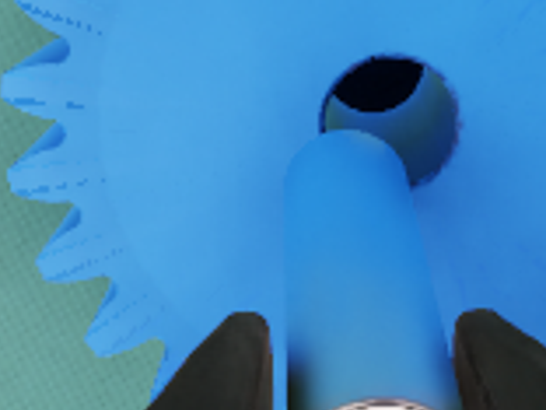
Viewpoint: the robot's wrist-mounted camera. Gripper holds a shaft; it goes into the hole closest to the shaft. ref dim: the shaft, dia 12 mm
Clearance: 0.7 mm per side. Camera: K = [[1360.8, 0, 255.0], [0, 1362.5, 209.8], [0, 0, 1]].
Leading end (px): (344, 186)
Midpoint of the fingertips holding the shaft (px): (361, 340)
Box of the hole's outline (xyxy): [324, 58, 457, 188]
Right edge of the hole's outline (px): (457, 124)
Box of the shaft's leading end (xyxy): [283, 127, 406, 242]
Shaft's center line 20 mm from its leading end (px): (356, 275)
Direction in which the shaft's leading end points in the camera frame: [0.01, -0.39, 0.92]
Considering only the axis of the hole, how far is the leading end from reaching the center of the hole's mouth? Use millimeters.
Hard to tell when looking along the axis: about 0 to 15 mm. A look from the side would help.
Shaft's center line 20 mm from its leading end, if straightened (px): (349, 240)
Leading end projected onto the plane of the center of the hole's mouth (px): (343, 165)
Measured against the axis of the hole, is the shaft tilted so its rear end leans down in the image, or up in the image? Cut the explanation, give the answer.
Down
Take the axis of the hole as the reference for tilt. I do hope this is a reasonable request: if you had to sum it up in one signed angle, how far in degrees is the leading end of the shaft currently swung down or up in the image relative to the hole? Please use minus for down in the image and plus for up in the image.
+9°
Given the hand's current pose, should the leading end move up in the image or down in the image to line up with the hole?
Up
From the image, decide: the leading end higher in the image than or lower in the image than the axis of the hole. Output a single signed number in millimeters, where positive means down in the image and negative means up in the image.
4
